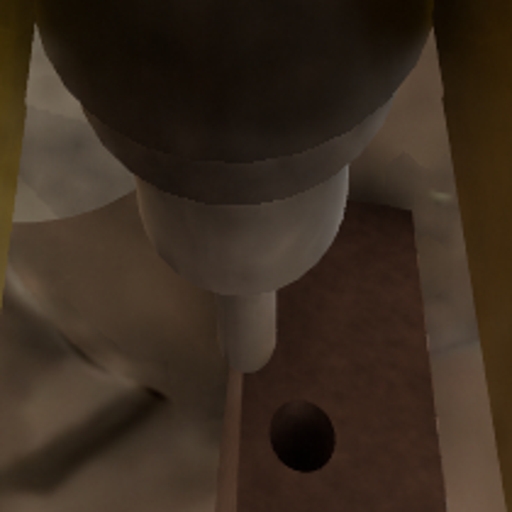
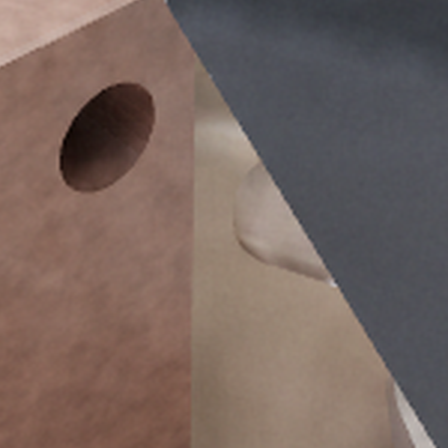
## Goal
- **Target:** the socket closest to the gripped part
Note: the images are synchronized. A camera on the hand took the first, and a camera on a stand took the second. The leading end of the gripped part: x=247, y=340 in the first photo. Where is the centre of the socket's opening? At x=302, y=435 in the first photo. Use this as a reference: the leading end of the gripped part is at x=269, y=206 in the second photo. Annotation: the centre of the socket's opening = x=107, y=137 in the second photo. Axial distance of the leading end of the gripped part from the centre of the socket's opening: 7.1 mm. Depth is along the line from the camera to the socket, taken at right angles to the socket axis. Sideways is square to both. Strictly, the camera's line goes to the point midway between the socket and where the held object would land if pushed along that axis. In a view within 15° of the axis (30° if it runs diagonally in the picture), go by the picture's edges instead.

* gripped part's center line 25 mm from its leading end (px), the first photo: x=243, y=221
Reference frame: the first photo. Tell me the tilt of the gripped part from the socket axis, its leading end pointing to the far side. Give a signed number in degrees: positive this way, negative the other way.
+15
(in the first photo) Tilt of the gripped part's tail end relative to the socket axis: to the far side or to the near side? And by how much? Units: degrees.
15° to the near side
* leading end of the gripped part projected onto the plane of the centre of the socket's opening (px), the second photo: x=196, y=152
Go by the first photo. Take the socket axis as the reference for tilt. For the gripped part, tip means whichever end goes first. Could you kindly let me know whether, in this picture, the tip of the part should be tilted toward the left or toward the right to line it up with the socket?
The tip should be tilted toward the left.
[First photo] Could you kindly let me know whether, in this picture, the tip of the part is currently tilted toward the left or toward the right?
The tip is tilted toward the right.
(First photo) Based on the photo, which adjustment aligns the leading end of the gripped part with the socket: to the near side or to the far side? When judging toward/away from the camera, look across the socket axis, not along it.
near side
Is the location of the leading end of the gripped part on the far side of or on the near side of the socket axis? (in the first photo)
far side
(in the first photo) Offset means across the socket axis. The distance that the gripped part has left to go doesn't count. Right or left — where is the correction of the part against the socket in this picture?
Right
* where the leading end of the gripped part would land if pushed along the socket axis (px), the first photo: x=241, y=386
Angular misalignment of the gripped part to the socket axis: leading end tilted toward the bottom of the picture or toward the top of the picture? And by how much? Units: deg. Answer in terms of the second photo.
14° down
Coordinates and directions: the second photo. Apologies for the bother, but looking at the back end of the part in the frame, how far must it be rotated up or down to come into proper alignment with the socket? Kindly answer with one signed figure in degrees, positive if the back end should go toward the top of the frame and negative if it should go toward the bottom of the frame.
-14°
